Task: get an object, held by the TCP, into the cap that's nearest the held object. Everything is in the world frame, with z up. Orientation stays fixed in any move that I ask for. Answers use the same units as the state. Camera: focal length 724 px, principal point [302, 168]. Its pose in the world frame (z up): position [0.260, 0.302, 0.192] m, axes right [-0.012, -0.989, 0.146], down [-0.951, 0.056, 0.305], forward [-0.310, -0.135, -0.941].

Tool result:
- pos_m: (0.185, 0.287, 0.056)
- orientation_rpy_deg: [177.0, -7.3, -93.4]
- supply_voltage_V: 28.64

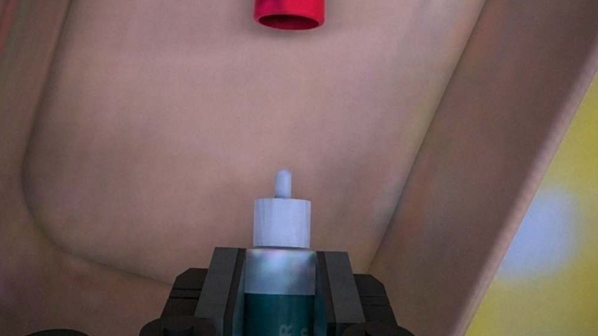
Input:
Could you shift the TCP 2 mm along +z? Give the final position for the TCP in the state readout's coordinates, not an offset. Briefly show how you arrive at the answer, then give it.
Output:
Now at (0.185, 0.287, 0.056)
Move by (0.000, 0.000, 0.002)
x: 0.185 + 0.000 = 0.185
y: 0.287 + 0.000 = 0.287
z: 0.056 + 0.002 = 0.058
=> (0.185, 0.287, 0.058)
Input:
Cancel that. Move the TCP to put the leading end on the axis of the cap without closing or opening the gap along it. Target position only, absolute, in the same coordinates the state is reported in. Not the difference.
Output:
(0.184, 0.287, 0.054)
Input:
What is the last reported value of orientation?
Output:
[177.0, -7.3, -93.4]
